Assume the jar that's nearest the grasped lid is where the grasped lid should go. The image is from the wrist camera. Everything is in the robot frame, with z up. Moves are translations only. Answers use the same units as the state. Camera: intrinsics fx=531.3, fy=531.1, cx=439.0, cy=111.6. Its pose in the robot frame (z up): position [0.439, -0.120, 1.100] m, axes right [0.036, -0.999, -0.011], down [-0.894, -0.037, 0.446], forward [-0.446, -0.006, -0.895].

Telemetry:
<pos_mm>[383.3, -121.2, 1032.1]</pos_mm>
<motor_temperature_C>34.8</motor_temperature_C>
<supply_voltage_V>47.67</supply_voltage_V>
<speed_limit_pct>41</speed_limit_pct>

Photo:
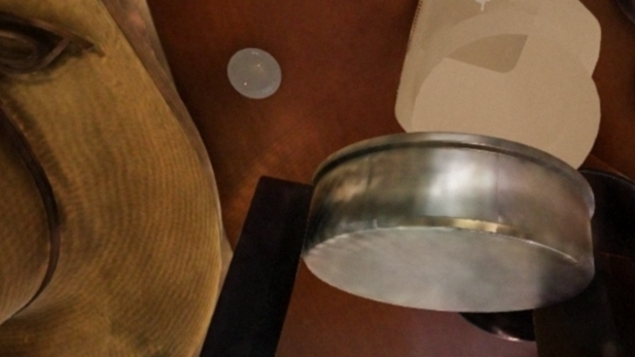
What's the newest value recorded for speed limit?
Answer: 41%

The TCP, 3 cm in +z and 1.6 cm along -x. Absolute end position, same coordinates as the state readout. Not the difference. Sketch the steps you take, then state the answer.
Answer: Now at [383.3, -121.2, 1032.1]
Move by [-16.0, 0.0, 30.0]
x: 383.3 - 16.0 = 367.3
y: -121.2 + 0.0 = -121.2
z: 1032.1 + 30.0 = 1062.1
Final answer: [367.3, -121.2, 1062.1]

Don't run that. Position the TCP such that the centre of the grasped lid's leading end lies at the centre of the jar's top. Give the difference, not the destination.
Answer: [1.0, -11.2, -25.4]
